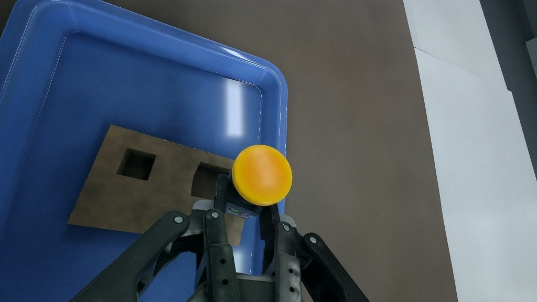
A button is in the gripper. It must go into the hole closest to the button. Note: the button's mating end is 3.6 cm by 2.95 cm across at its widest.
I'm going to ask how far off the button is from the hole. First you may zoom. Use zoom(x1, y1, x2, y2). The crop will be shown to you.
zoom(140, 90, 320, 270)
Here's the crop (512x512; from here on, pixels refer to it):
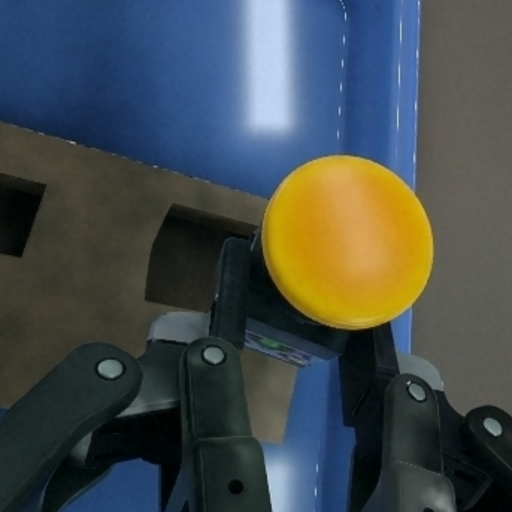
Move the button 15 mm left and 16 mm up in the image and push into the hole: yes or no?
No. Swing the button's tail end 5° right and 11° down in the image, pivoting on its leading end. Twist it 10° counterclockwise, as seen from its tail end. Then make that move, and push it straight in.
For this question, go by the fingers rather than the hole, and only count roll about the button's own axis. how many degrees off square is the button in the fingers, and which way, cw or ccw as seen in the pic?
10° cw
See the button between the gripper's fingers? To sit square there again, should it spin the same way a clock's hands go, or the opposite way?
It should spin the opposite way to a clock's hands, by 10°.
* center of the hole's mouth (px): [209, 262]
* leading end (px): [273, 308]
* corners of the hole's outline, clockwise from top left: [165, 200], [274, 230], [253, 323], [136, 298]
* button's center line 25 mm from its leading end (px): [293, 290]
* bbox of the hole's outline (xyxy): [136, 200, 274, 323]
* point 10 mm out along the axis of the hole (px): [216, 260]
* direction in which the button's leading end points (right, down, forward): [-0.35, 0.39, 0.85]
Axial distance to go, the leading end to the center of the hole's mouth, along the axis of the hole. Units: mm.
Unclear when looking along the axis: probably 22 to 46 mm. A look from the side would settle it.
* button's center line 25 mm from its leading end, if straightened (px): [300, 308]
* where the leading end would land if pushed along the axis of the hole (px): [250, 309]
